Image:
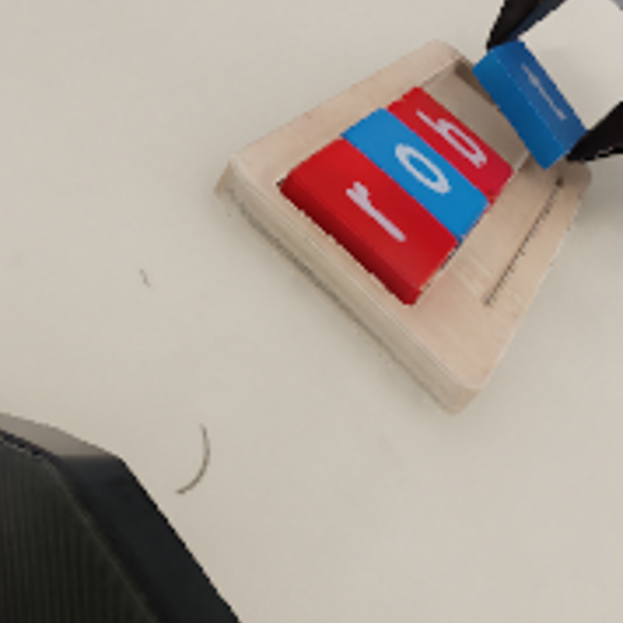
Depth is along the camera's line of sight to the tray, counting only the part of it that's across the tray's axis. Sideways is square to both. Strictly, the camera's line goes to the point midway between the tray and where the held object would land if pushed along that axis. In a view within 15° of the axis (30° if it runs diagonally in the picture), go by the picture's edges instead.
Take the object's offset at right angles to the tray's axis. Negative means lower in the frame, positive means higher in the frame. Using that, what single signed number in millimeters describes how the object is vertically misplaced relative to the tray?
-9.0 mm
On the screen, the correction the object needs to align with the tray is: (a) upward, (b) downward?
(a) upward
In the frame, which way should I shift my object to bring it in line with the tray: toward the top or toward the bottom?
top
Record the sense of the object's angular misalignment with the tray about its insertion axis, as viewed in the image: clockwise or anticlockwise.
clockwise
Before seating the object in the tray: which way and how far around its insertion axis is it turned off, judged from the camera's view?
clockwise 5°
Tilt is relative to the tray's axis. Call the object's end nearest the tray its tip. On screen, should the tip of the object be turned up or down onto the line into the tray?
down
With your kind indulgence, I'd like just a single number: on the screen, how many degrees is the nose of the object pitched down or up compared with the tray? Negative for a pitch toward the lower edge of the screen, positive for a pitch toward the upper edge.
+13°
